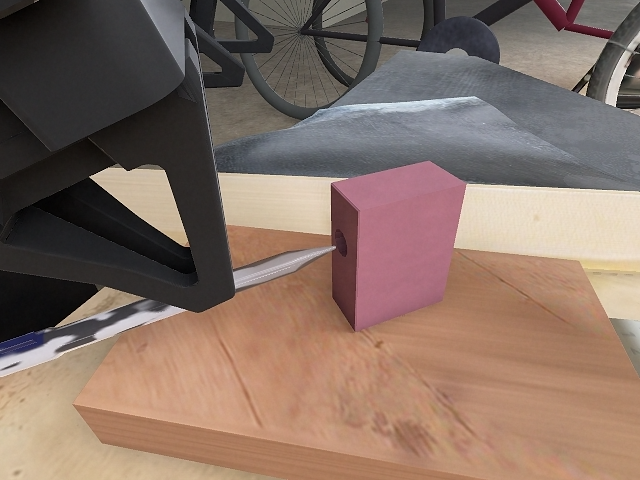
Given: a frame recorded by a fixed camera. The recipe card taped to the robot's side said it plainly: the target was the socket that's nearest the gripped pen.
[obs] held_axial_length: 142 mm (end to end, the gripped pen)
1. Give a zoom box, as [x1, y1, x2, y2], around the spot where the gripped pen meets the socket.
[250, 180, 390, 320]
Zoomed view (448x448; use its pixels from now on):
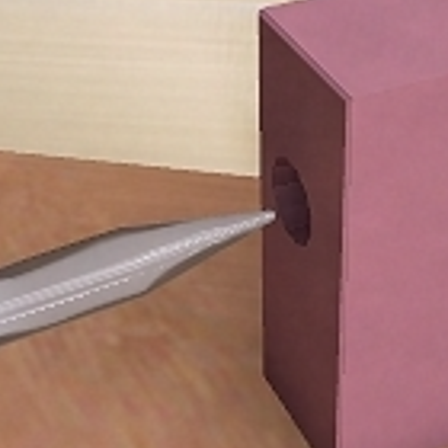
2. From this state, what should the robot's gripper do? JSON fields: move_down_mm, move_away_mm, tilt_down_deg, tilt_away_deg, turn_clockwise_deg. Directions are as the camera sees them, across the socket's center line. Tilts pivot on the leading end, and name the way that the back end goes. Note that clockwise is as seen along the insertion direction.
{"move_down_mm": -0.8, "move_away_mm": 6.3, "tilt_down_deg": -3, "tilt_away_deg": -14, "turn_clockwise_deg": 0}
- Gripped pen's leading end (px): (273,214)
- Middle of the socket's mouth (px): (291,201)
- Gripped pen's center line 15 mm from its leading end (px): (142,258)
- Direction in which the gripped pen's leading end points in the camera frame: [0.95, -0.32, 0.07]
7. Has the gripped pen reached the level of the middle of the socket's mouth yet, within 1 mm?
No
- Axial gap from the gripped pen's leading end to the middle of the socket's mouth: 4.7 mm
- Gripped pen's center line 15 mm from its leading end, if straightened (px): (143,250)
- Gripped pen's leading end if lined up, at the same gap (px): (253,212)
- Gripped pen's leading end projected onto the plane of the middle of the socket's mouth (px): (312,203)
